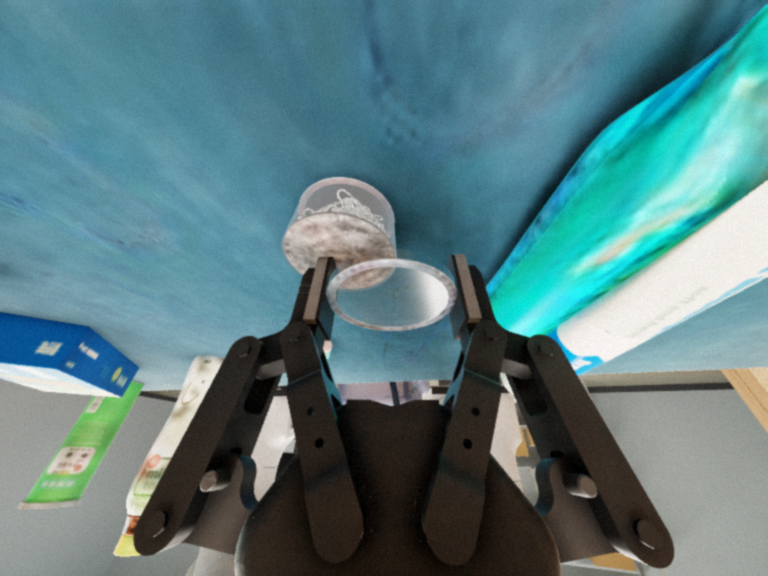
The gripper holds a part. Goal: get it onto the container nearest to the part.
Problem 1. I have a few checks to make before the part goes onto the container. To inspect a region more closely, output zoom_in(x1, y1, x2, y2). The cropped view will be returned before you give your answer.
zoom_in(280, 80, 640, 440)
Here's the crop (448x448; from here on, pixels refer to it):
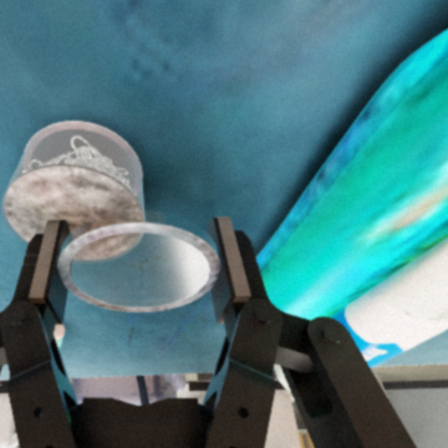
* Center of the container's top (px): [75, 221]
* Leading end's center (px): [138, 264]
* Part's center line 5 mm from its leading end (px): [138, 275]
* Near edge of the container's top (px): [73, 164]
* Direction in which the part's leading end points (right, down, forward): [0.02, -0.82, 0.58]
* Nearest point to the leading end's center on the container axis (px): [69, 257]
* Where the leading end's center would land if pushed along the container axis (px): [138, 229]
